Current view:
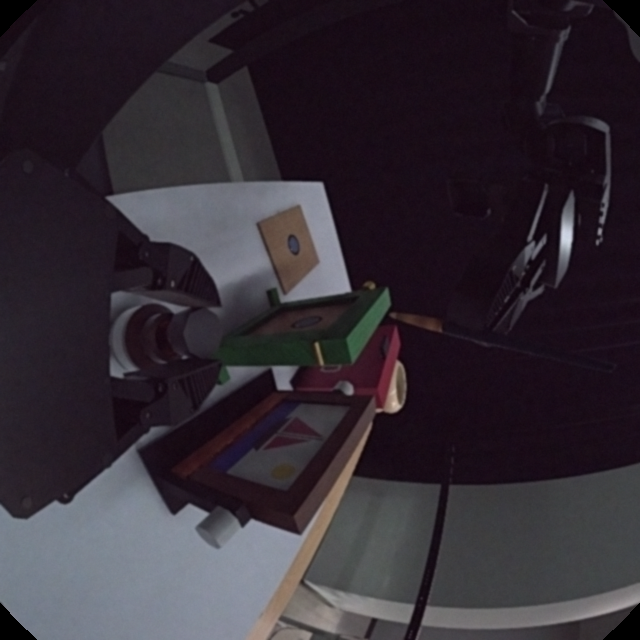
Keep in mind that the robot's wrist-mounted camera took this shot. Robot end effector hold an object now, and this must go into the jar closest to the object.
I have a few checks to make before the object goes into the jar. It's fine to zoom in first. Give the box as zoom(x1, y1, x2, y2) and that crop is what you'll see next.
zoom(120, 270, 220, 370)
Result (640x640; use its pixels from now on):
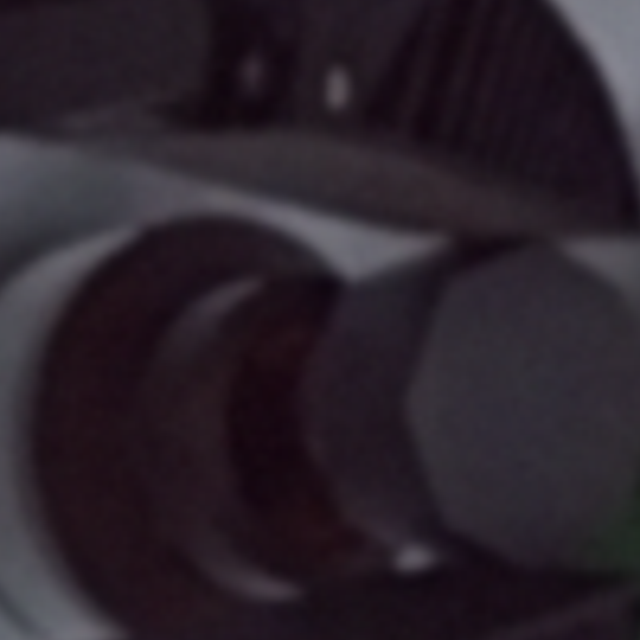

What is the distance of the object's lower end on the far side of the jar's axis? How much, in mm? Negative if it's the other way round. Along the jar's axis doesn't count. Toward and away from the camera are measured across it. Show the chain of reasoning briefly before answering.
Leading end at (372, 402), jar at (323, 432)
Gap along the axis ≈ 2.6 mm
Pushed straight in, it lands at (358, 404)
Its miss has a component of 38.4 px farther from the camera
Scale that way ≈ 7.54 px/mm
Offset = 38.4 / 7.54 = 5.1 mm
Final answer: 5.1

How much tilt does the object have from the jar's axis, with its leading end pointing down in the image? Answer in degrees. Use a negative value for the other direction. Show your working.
Leading end at (372, 402)
20 mm back along its center line: (483, 403)
If it were straight, that would be at (483, 389)
The difference has a component of 14.1 px down in the image
At about 10.17 px/mm, that's 14.1 / 10.17 = 1.4 mm
Its tail end leans asin(1.4 / 20) = 4° that way, so its leading end points up in the image
Final answer: -4

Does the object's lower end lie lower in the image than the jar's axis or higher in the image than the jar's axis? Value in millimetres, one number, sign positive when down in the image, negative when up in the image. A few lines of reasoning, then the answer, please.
Leading end at (372, 402), jar at (323, 432)
Gap along the axis ≈ 2.6 mm
Pushed straight in, it lands at (358, 404)
Its miss has a component of 23.4 px up in the image
Scale that way ≈ 9.46 px/mm
Offset = 23.4 / 9.46 = 2.5 mm
Final answer: -2.5
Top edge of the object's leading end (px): (366, 307)
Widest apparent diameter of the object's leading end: 190 px
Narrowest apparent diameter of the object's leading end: 151 px
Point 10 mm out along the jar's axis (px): (374, 426)
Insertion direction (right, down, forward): [-0.88, 0.10, 0.46]
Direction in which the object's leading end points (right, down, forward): [-0.88, 0.03, 0.47]
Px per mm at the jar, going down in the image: 9.5
